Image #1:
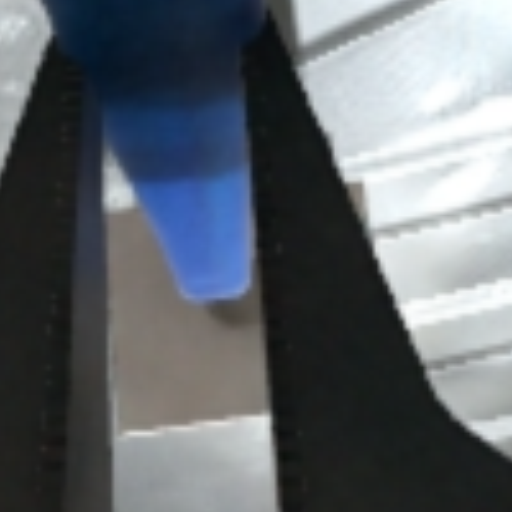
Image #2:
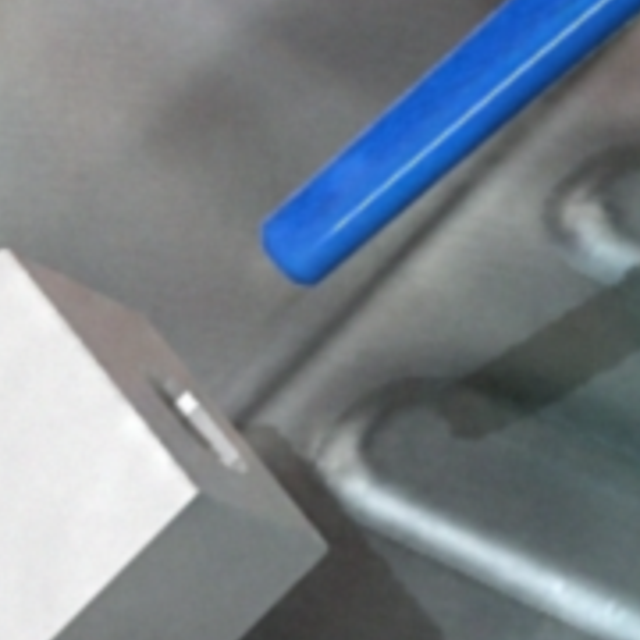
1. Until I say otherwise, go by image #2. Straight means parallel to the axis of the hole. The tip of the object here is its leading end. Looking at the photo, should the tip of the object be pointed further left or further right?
It should be pointed further right.

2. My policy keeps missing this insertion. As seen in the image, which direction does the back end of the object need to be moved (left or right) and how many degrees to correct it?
Left, 3 degrees

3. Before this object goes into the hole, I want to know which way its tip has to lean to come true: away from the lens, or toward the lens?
Away from the lens

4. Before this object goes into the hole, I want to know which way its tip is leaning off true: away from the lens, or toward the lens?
Toward the lens

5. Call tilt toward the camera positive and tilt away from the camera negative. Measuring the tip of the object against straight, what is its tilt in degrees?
+6°

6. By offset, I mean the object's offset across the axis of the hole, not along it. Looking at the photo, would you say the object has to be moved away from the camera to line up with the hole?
No

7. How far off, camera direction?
2.0 mm too far from the camera.

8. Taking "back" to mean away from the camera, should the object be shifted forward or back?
forward

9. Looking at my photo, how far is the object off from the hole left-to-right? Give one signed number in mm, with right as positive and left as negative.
-4.9 mm

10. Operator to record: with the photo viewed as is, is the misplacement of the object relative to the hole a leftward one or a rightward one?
Leftward

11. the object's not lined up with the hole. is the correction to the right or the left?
to the right
